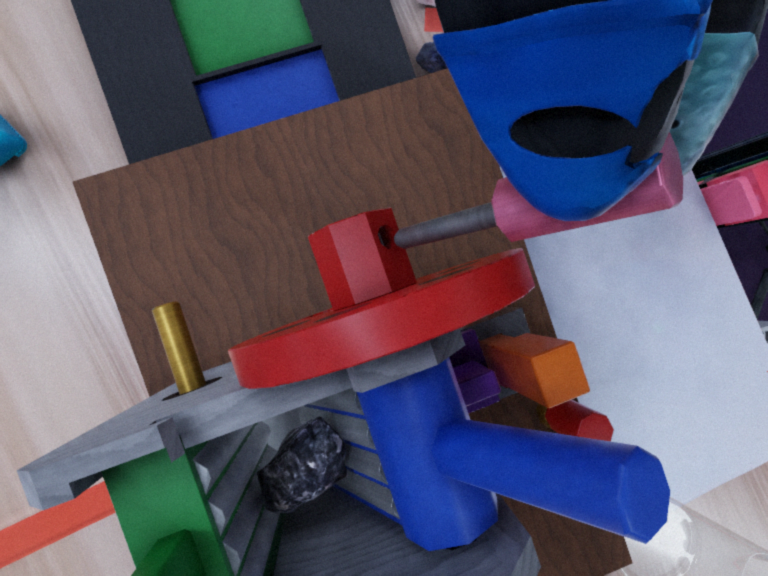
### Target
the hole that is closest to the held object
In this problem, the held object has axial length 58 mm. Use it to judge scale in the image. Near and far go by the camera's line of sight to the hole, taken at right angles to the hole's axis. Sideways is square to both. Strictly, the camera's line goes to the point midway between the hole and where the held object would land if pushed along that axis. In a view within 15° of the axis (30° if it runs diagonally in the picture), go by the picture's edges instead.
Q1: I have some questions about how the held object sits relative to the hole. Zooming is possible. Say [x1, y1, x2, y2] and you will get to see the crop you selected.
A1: [350, 130, 520, 300]
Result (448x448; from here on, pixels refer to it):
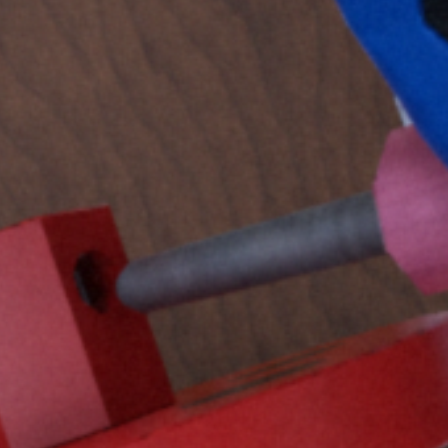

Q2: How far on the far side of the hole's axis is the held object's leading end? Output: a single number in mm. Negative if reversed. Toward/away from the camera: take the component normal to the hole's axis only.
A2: +1.9

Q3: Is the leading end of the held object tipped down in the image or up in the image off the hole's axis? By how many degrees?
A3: up, 6 degrees

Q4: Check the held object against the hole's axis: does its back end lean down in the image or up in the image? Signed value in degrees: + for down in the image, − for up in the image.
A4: +6

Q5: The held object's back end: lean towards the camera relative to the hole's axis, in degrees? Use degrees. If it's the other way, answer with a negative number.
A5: -1

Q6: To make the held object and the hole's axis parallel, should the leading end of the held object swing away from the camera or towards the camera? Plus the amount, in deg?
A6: away, 1 degree

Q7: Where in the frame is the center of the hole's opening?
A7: (99, 281)

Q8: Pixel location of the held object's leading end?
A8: (126, 290)

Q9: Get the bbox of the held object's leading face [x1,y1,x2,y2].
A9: [108, 266, 143, 314]

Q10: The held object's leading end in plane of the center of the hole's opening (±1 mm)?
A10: yes

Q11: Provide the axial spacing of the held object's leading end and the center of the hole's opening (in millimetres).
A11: 0.9 mm

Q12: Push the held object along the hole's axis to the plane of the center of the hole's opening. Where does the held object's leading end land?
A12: (120, 292)
